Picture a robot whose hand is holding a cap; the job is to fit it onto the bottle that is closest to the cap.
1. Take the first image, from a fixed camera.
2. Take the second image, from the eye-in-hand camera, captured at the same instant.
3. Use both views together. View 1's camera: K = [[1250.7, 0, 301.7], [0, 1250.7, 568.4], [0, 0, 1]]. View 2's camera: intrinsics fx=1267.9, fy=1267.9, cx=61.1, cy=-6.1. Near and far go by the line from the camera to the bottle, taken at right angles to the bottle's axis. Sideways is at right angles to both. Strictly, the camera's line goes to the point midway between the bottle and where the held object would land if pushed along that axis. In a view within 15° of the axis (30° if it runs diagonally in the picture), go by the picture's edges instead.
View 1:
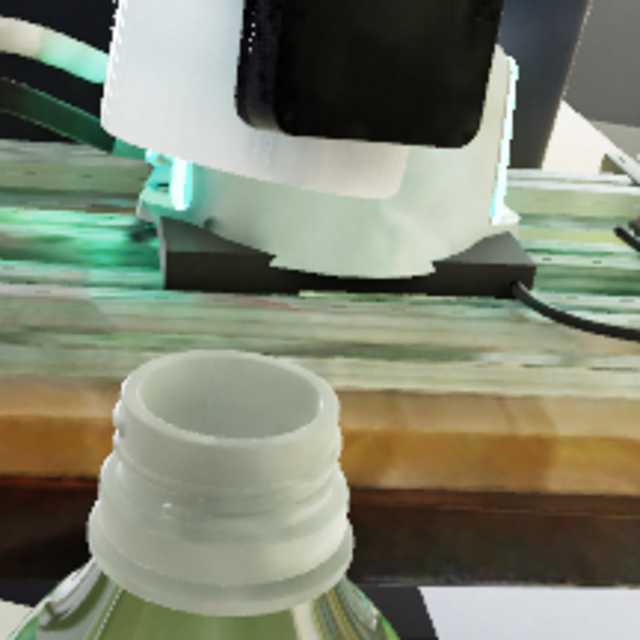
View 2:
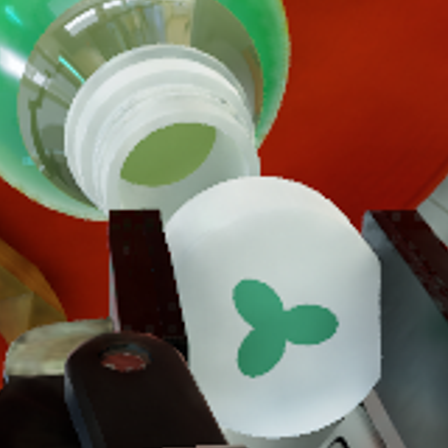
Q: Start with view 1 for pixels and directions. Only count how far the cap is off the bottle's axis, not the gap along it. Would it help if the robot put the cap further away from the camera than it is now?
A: Yes

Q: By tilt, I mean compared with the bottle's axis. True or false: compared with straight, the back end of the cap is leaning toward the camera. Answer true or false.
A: false

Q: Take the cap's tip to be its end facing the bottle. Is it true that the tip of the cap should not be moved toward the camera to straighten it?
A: Yes

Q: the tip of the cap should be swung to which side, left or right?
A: right

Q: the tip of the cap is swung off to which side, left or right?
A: left
